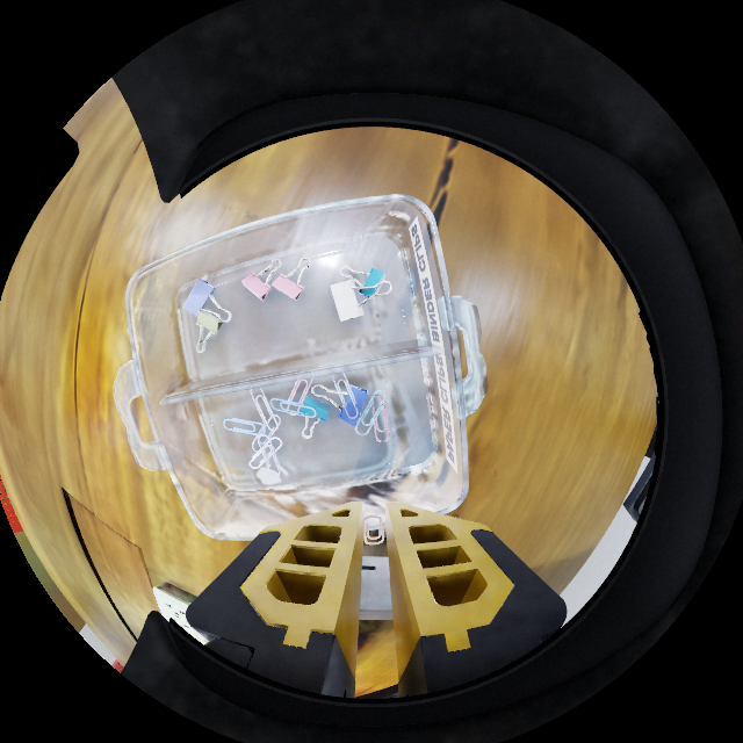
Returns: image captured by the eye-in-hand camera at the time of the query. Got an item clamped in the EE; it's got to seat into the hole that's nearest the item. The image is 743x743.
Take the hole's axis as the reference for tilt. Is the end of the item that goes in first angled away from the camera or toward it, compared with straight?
away
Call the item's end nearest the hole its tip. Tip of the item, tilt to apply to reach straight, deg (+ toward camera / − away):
5.5°
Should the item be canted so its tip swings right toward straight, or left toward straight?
Left
